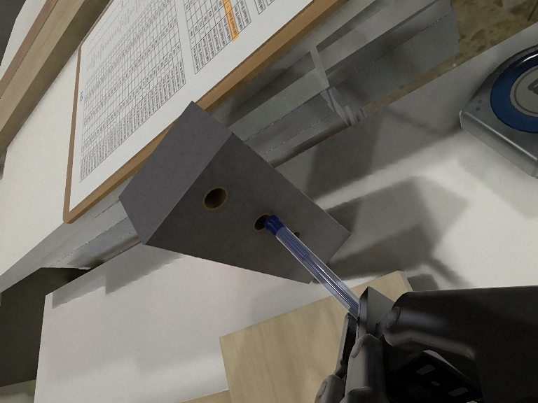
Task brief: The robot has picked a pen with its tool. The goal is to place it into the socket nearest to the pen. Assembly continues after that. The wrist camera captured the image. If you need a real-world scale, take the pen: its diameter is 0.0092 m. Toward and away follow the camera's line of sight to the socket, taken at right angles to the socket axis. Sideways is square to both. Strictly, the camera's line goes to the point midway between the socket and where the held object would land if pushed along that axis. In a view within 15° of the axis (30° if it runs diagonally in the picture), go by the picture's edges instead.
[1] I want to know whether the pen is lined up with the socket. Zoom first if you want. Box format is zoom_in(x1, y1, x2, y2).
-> zoom_in(230, 170, 330, 270)
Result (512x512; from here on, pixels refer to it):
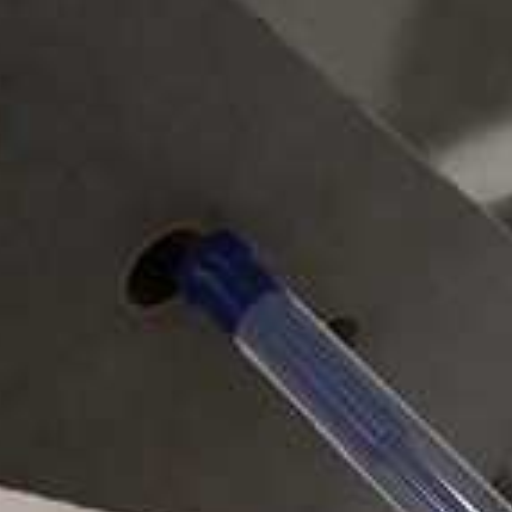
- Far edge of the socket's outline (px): (186, 287)
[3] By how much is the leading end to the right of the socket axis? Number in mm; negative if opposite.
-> 4
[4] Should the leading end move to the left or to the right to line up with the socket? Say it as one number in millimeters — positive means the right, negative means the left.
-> -4
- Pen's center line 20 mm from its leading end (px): (324, 379)
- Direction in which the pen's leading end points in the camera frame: [-0.58, -0.55, 0.60]
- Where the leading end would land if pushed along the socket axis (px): (202, 256)
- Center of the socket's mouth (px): (167, 268)
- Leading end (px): (208, 263)
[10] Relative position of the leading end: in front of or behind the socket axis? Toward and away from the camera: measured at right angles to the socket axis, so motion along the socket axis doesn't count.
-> Behind
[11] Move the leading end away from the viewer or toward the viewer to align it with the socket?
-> Toward
